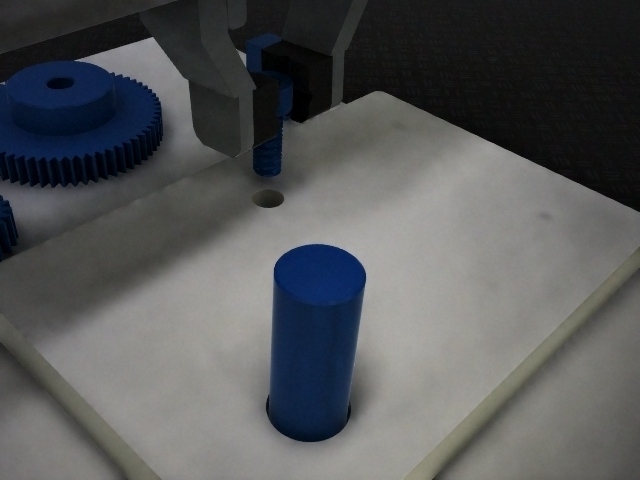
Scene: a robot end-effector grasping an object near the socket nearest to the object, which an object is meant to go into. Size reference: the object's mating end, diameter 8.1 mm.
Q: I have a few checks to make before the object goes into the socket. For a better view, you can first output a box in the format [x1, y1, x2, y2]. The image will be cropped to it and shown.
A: [210, 110, 330, 230]
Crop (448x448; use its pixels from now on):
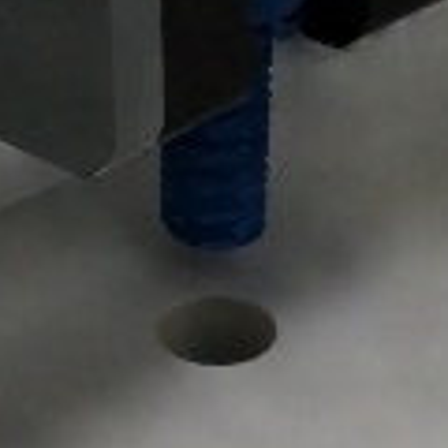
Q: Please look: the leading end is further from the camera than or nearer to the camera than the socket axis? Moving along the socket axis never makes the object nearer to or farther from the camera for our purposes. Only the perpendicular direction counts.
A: further
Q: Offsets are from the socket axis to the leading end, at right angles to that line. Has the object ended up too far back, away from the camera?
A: Yes
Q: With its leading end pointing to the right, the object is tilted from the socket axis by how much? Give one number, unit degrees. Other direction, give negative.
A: 0
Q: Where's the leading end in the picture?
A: (212, 221)
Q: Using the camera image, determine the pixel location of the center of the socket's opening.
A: (216, 328)
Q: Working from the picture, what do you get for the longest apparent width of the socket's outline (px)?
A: 118
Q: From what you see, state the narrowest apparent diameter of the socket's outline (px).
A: 68
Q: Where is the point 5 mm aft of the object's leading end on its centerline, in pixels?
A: (214, 165)
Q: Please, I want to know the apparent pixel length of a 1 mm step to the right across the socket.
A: 13.4
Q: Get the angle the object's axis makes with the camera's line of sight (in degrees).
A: 58
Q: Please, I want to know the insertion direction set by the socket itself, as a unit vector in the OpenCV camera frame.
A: [-0.07, 0.78, 0.62]
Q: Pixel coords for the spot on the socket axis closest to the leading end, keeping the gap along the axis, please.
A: (217, 296)
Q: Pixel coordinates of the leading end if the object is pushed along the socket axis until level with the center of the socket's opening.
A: (212, 253)
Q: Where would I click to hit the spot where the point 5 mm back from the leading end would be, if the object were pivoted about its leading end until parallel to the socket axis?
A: (214, 166)
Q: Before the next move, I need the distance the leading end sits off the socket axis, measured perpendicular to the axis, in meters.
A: 0.0101
